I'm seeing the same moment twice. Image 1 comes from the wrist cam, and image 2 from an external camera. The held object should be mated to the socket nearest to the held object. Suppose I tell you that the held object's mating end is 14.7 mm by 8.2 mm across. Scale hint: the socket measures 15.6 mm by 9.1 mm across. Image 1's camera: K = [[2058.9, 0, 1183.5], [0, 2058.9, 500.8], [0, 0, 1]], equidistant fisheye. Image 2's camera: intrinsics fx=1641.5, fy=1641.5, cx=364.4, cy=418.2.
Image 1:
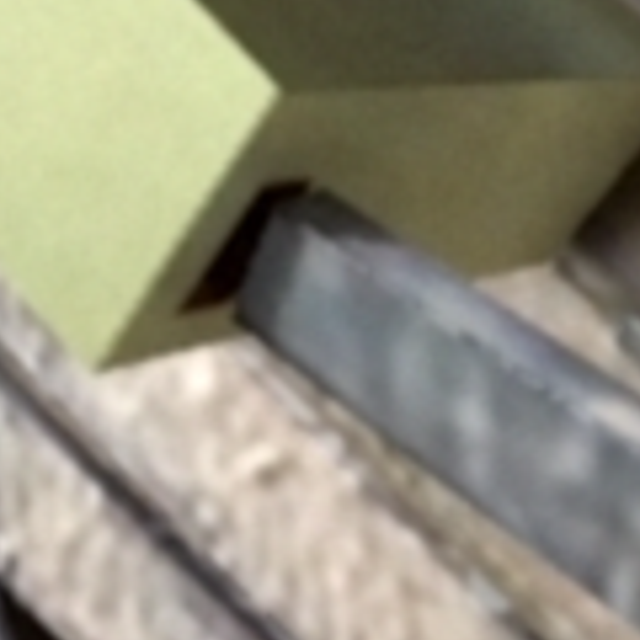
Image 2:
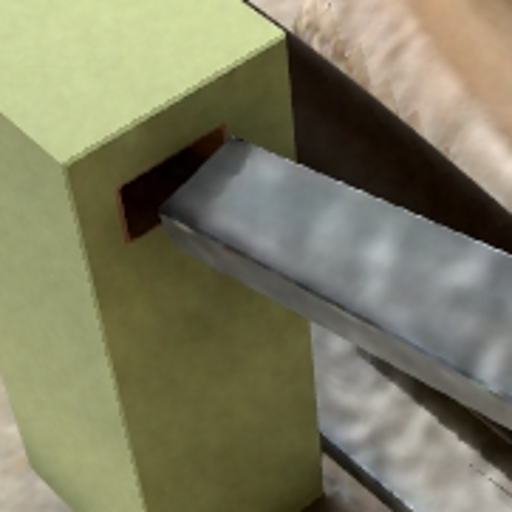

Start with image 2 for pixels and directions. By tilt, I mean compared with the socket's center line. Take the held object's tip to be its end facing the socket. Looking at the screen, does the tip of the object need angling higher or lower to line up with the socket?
Higher

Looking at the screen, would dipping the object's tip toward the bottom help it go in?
No

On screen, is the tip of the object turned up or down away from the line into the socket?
down

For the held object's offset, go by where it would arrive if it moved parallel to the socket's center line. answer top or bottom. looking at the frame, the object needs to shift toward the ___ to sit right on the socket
bottom

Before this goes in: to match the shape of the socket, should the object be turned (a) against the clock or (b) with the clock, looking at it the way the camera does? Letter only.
b

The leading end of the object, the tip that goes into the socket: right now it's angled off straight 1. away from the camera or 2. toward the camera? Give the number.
2

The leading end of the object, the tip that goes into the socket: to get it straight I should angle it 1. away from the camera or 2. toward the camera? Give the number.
1

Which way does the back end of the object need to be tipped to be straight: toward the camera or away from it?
The back end needs to be tipped toward the camera.

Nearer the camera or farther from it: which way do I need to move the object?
Nearer the camera.

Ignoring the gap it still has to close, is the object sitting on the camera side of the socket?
No

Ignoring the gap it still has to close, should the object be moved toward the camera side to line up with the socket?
Yes
